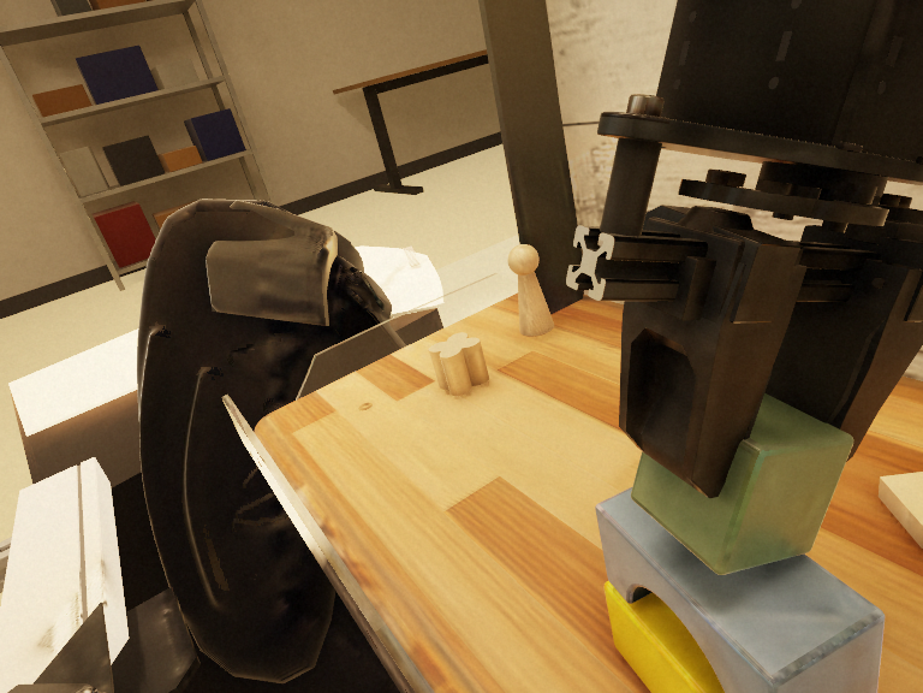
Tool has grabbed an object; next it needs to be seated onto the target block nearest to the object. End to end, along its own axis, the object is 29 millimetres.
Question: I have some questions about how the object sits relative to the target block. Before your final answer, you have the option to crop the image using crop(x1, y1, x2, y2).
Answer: crop(433, 203, 923, 693)
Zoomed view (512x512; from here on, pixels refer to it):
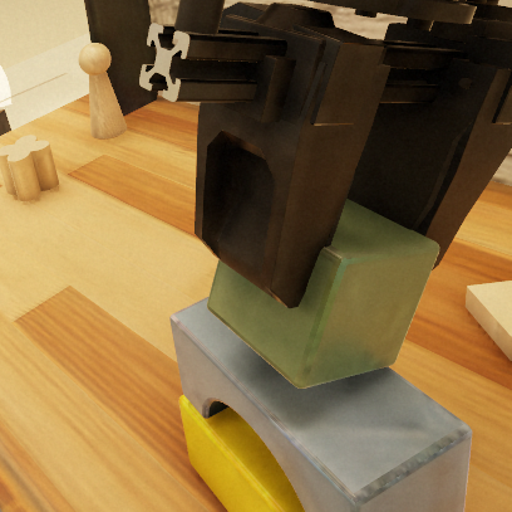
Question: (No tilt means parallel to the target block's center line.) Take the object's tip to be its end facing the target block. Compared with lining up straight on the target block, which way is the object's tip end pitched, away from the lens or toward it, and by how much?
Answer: Toward the lens, 13°
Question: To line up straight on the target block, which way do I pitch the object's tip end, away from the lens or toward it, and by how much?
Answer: Away from the lens, 13°
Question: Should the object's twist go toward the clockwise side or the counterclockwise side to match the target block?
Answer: clockwise
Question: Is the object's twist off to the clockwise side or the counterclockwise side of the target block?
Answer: counterclockwise
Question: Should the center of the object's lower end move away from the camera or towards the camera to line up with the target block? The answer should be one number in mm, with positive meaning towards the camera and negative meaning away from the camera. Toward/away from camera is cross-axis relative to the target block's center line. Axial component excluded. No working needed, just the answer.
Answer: 0
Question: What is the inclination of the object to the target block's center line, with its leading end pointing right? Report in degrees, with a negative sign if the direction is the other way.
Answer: -18
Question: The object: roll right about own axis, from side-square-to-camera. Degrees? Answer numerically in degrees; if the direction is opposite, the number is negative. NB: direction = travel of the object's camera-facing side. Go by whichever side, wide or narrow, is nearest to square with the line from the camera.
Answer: -35
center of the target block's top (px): (296, 361)
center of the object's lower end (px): (295, 337)
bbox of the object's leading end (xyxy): [202, 293, 396, 393]
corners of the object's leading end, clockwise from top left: (202, 309), (293, 293), (396, 367), (297, 393)
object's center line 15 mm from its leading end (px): (314, 277)
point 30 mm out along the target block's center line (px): (288, 253)
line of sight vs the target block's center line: 44 degrees
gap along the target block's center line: 7 mm
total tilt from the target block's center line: 22 degrees
